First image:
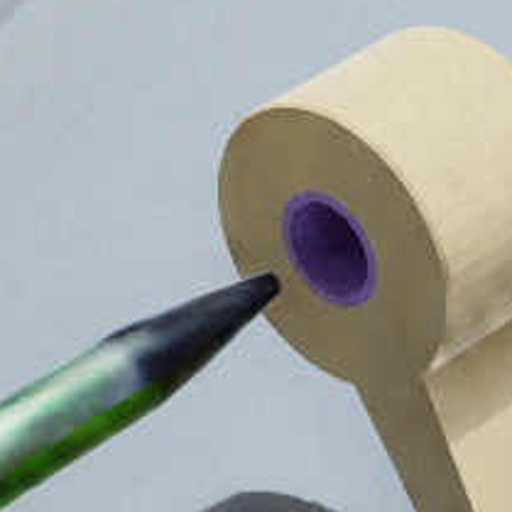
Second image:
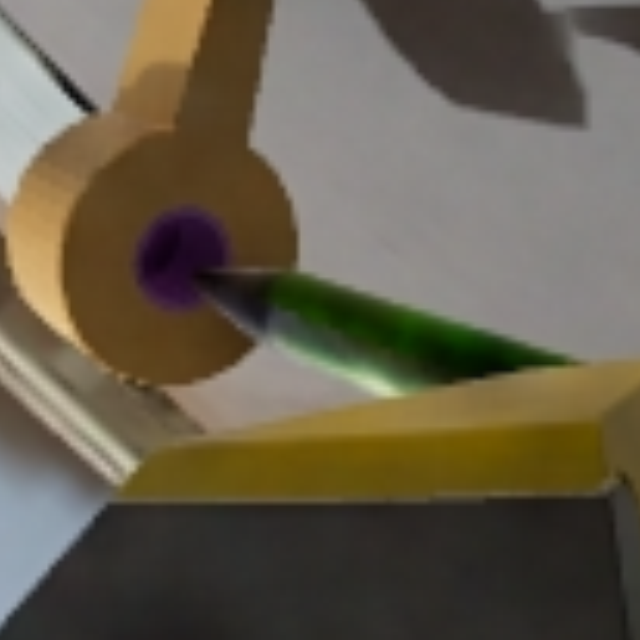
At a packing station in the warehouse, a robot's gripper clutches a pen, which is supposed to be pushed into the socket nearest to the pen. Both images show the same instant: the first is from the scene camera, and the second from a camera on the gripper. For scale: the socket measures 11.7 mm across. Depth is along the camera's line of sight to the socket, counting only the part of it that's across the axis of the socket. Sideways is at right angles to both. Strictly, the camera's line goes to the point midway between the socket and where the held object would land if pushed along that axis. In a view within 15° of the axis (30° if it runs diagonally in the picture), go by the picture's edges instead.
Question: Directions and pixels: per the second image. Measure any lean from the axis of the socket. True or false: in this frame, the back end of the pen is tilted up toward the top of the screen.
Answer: True
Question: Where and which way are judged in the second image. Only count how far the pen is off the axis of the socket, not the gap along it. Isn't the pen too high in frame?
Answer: No
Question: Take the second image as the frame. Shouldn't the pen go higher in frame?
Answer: Yes
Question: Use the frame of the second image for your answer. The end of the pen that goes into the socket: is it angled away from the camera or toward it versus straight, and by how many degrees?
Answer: Toward the camera, 4°
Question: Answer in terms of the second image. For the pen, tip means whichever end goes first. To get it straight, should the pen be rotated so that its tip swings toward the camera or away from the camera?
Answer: Away from the camera
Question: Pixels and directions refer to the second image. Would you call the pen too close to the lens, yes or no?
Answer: Yes
